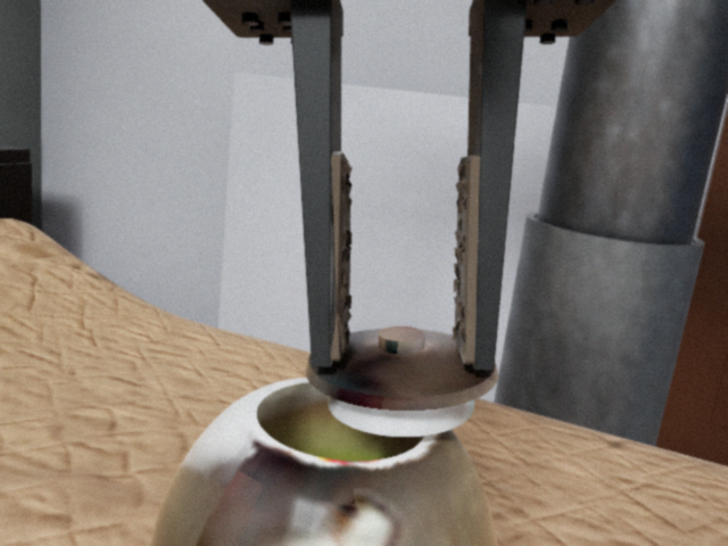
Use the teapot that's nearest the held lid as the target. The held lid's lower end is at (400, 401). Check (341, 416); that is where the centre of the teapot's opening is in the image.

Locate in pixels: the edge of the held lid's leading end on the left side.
(328, 399)
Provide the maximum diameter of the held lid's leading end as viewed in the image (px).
146
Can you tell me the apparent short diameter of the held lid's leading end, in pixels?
63
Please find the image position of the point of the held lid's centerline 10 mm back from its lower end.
(401, 363)
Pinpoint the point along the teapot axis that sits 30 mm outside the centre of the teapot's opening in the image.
(355, 294)
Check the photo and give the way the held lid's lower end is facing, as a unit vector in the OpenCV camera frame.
[0.00, 0.97, 0.24]
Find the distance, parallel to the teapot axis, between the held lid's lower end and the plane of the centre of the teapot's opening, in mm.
2.5 mm
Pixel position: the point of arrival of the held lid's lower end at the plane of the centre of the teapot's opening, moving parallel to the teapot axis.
(399, 411)
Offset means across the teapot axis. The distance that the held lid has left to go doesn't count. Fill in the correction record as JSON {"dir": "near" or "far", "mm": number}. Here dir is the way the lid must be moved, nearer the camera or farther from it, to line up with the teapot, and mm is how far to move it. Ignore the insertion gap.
{"dir": "near", "mm": 7.1}
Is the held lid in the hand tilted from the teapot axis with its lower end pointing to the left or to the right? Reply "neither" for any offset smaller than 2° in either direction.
Right
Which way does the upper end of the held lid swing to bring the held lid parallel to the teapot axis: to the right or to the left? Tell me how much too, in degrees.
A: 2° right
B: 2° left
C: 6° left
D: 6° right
D
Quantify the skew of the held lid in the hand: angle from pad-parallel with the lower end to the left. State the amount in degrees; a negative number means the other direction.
0
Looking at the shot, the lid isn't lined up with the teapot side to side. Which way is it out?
Right
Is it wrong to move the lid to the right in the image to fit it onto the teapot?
Yes
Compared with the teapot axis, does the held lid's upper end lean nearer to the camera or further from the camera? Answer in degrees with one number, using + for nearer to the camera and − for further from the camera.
1
